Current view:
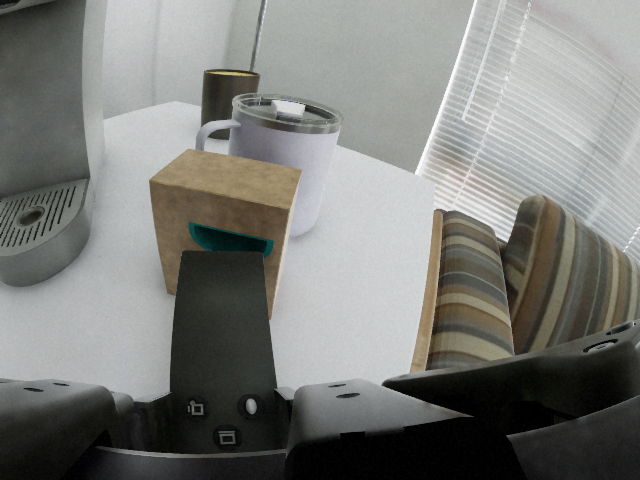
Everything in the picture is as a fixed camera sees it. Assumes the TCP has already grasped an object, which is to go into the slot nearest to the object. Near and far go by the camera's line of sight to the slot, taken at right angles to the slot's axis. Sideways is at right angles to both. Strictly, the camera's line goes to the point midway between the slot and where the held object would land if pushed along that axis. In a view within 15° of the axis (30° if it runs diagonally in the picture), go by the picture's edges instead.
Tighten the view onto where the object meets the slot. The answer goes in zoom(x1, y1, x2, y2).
zoom(60, 180, 360, 480)
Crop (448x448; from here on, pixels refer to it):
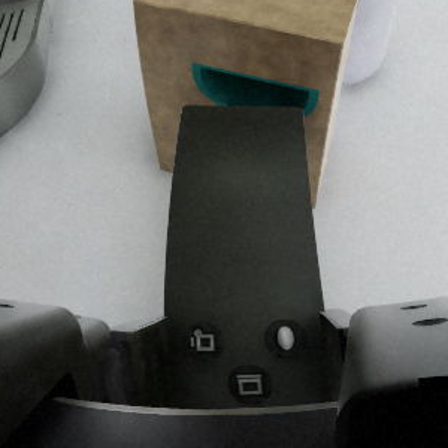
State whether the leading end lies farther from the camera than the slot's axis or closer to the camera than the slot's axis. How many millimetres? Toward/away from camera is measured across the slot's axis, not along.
closer, 0.7 mm
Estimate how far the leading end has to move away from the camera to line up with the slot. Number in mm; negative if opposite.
0.7
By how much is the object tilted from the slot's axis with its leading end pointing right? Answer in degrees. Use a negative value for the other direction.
-18
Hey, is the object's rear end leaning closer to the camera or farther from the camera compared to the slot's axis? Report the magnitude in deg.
farther, 3 degrees
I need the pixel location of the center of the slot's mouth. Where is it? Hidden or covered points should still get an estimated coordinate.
(252, 95)
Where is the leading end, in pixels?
(242, 119)
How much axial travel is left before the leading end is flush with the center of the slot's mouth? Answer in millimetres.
12.6 mm
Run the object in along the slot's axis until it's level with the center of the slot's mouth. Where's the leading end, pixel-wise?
(254, 95)
